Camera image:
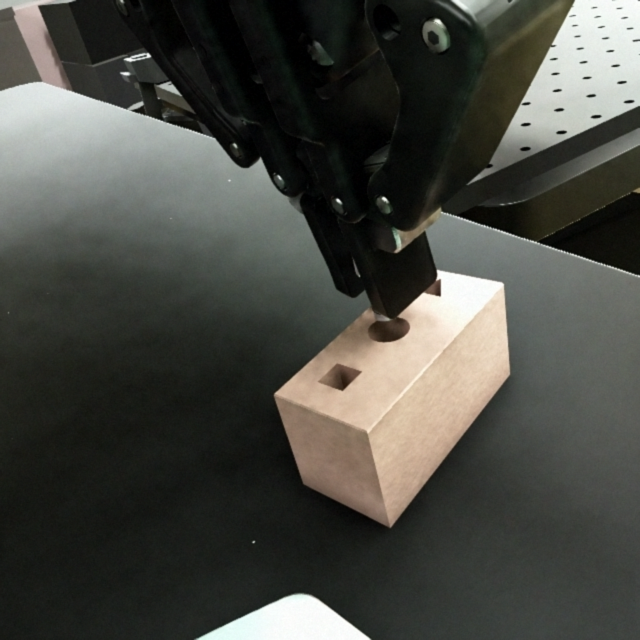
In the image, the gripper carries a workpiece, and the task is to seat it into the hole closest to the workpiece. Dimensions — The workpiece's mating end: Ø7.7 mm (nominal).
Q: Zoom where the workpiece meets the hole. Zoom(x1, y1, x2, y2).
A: zoom(350, 270, 450, 370)
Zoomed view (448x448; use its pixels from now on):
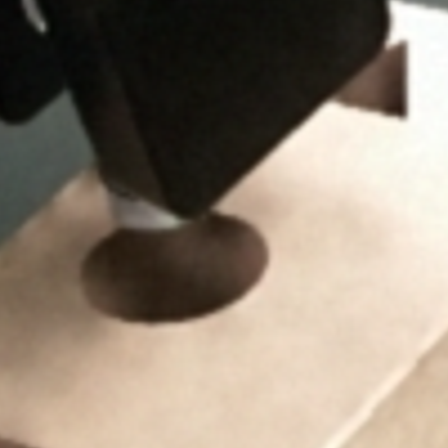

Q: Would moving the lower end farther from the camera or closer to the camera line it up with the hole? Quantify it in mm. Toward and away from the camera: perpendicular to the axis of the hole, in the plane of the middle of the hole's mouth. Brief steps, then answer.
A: Lower end at (161,195), hole at (173,266)
Gap along the axis ≈ 1.7 mm
Pushed straight in, it lands at (165,214)
Its miss has a component of 52.1 px farther from the camera
Scale that way ≈ 8.17 px/mm
Offset = 52.1 / 8.17 = 6.4 mm
Answer: 6.4 mm closer

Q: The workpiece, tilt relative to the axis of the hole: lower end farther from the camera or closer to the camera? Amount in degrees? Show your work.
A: If it were straight, the workpiece would be seen about 57° from end-on
It's seen about 54° from end-on
Its tail end leans 57 - 54 = 3° closer to the camera, so its lower end points farther from the camera
Answer: 3 degrees farther
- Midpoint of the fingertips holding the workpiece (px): (170,61)
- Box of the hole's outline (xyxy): [77, 210, 269, 325]
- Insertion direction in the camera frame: [0.21, 0.81, 0.54]
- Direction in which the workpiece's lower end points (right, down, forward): [0.22, 0.78, 0.58]
